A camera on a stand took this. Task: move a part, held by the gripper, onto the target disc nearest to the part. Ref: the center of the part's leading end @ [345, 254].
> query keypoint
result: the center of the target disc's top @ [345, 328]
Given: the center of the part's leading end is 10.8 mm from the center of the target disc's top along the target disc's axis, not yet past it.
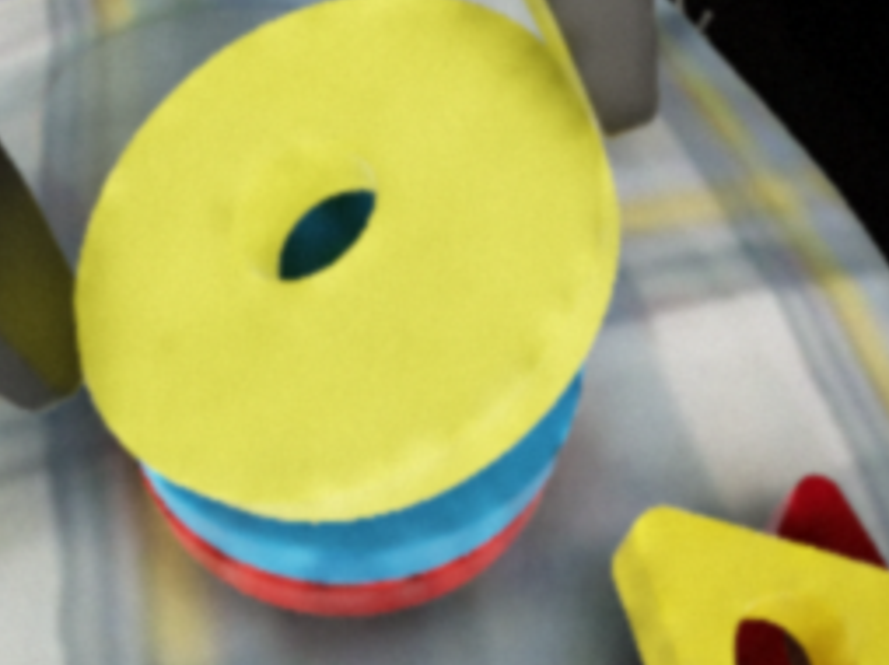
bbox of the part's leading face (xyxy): [129, 45, 619, 523]
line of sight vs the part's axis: 38°
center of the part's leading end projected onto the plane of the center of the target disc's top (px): [348, 334]

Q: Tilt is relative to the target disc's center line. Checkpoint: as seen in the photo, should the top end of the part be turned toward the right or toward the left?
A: right

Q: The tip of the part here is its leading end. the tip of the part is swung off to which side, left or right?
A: right

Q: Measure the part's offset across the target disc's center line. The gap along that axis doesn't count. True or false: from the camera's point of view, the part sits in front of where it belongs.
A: True

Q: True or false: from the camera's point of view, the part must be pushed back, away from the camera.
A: True

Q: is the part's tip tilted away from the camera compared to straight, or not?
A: yes

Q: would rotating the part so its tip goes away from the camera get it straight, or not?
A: no
